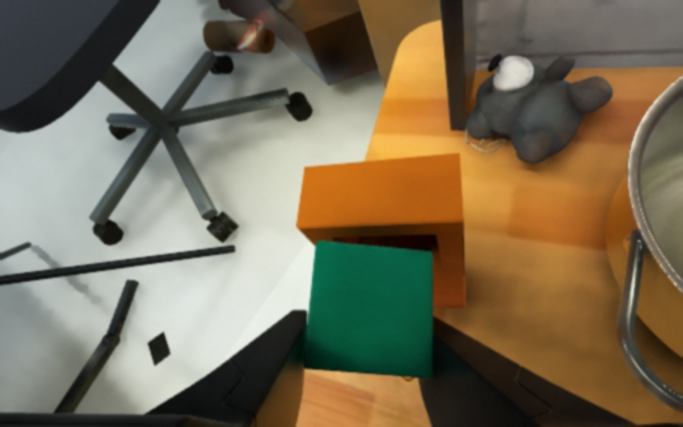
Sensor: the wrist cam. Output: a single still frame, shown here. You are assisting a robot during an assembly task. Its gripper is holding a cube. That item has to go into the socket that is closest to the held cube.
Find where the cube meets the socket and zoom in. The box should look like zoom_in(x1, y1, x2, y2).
zoom_in(150, 110, 440, 400)
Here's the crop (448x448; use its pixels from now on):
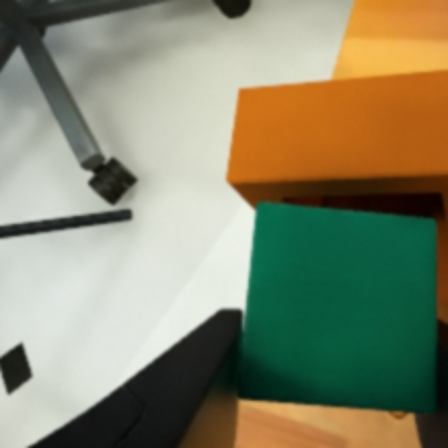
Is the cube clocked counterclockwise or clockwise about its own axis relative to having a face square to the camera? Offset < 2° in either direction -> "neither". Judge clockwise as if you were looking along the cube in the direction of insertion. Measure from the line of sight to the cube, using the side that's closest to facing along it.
clockwise
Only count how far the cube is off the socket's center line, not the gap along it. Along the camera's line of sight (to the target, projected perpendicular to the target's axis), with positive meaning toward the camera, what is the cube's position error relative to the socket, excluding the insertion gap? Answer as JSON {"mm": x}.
{"mm": 16}
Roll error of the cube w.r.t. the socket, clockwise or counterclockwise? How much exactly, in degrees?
clockwise, 22°
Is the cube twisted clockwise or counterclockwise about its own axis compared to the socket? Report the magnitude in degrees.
clockwise, 22°
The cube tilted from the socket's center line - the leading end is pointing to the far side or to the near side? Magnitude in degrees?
near side, 5°
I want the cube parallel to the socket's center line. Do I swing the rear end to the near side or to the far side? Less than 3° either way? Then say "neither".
near side
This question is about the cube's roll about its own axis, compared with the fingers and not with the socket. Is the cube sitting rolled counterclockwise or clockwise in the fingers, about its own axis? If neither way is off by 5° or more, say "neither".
neither
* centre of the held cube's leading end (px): x=334, y=229
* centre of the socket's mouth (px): x=371, y=222
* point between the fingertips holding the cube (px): x=313, y=339
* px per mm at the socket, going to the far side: 1.6
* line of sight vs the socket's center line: 71°
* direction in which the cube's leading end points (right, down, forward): [0.08, -0.94, 0.33]
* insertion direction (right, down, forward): [0.08, -0.90, 0.42]
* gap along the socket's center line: 0.7 cm
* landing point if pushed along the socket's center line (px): x=336, y=191
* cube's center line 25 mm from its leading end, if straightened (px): x=326, y=373
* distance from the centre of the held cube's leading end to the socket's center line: 1.8 cm
